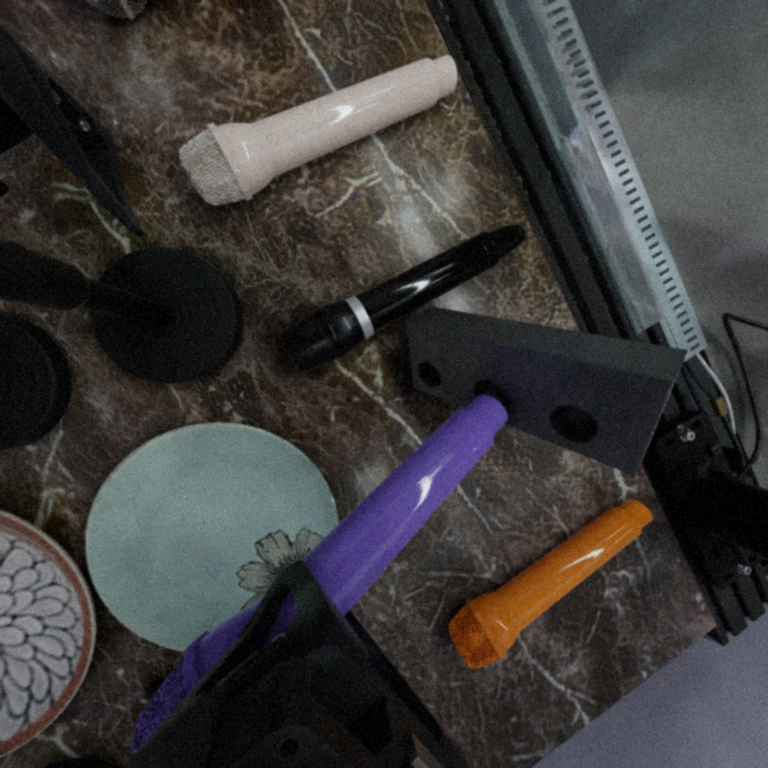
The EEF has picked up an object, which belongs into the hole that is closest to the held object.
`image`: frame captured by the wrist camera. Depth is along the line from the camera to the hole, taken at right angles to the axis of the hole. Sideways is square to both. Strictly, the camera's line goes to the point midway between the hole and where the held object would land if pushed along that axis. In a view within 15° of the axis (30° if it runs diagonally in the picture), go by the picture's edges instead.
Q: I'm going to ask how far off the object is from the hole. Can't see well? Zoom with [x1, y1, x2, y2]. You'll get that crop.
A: [410, 350, 550, 490]
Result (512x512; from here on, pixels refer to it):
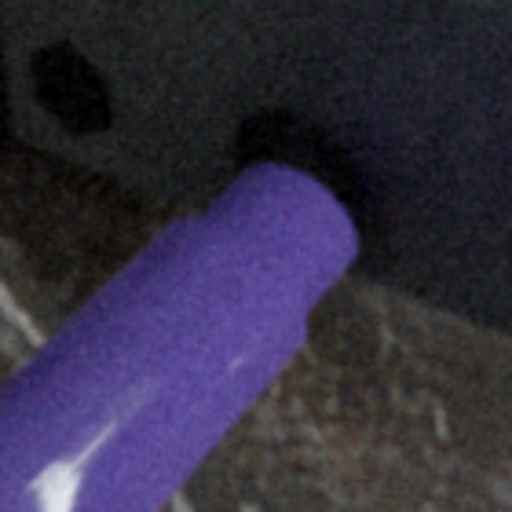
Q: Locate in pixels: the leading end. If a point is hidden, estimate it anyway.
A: [299, 212]
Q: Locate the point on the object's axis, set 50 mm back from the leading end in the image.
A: [128, 393]
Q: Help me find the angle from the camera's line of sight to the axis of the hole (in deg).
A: 45 deg
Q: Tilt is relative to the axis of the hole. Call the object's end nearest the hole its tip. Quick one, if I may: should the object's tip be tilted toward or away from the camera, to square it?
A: Away
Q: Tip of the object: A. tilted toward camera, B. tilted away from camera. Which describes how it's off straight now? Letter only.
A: A
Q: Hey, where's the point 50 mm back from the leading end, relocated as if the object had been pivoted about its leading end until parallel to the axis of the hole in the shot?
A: [143, 369]
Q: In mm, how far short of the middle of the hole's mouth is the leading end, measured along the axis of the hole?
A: 8.0 mm
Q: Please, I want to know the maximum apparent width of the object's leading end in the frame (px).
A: 140 px
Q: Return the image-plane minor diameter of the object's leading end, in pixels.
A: 73 px
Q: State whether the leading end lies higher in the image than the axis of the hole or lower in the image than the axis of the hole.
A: Lower
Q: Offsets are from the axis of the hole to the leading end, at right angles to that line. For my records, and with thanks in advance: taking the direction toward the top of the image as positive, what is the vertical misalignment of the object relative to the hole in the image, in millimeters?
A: -7.2 mm
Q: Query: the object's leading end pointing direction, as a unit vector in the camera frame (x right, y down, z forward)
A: [0.72, -0.59, 0.37]
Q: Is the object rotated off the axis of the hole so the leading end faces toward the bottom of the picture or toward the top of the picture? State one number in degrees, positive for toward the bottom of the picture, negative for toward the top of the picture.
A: -1
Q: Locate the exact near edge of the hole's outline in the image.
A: [327, 129]
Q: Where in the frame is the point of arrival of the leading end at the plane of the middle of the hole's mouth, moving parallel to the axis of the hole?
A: [321, 191]
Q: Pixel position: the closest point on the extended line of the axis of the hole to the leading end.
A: [269, 187]
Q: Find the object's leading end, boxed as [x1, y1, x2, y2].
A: [243, 159, 361, 264]
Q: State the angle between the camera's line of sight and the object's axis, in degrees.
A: 58 deg
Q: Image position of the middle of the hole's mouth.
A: [291, 166]
